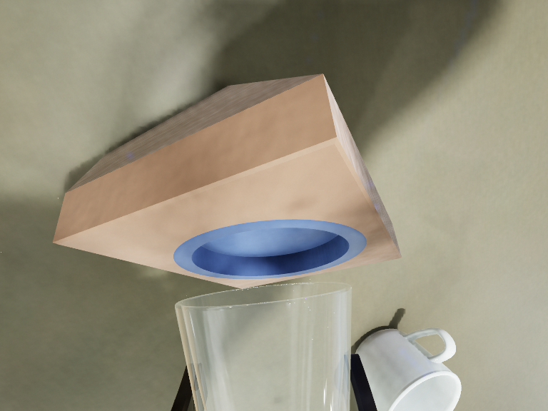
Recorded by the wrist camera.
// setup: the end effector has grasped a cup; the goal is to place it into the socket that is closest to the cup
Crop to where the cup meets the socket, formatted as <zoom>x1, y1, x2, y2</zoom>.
<zoom>100, 91, 420, 411</zoom>
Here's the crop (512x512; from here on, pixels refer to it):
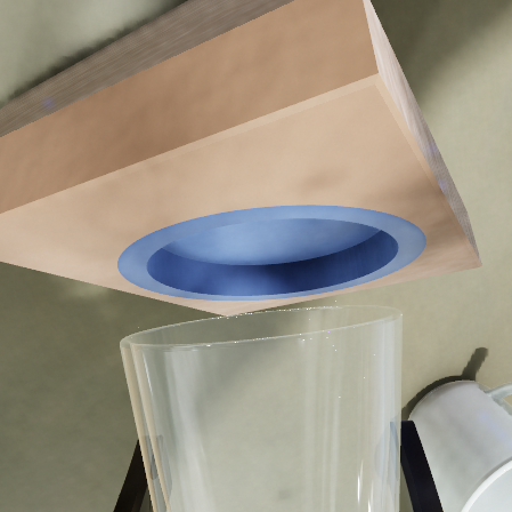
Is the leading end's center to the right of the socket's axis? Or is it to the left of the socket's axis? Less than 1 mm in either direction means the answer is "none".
left
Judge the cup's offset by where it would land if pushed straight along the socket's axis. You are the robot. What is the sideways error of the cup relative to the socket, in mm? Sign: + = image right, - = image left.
-4.5 mm
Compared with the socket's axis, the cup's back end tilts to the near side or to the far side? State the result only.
far side
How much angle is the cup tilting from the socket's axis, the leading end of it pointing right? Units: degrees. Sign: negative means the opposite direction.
-1.3
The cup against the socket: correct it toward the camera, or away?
away
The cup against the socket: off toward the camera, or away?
toward the camera
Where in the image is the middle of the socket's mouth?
(273, 265)
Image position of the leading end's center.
(262, 321)
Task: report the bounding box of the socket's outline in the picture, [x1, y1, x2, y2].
[146, 218, 398, 295]
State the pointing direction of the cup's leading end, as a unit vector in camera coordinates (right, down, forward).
[-0.10, -0.98, 0.19]
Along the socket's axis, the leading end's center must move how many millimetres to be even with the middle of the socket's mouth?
18.2 mm
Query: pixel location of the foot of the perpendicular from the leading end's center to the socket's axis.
(278, 325)
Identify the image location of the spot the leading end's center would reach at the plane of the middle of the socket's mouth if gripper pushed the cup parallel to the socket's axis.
(258, 258)
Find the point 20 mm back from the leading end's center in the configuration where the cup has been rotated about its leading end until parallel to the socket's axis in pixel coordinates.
(267, 399)
